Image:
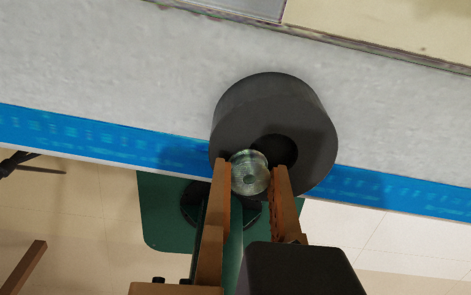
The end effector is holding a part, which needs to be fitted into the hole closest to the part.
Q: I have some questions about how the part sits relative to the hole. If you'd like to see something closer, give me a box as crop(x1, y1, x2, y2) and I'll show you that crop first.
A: crop(150, 100, 320, 270)
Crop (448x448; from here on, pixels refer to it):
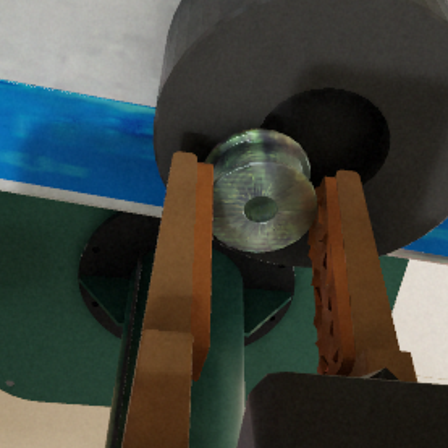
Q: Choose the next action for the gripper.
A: Swing the part's rear end 3° to the left, pivoting on its leading end. Move the part 13.0 mm to the right and 3.9 mm nearer to the camera. Then guide it straight in.
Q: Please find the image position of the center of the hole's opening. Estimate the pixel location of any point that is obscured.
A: (322, 145)
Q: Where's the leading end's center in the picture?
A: (256, 173)
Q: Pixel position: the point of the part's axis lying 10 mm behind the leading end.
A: (260, 207)
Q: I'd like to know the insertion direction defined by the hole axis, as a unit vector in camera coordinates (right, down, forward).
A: [0.01, -0.56, 0.83]
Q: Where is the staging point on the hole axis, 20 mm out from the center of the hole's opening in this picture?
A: (334, 215)
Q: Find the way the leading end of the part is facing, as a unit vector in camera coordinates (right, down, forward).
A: [-0.04, -0.54, 0.84]
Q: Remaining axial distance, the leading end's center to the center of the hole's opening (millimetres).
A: 1.5 mm
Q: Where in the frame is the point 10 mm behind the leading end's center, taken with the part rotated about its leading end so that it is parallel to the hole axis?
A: (257, 207)
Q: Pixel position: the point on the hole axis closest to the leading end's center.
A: (323, 150)
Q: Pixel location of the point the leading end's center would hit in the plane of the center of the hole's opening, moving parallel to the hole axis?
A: (256, 168)
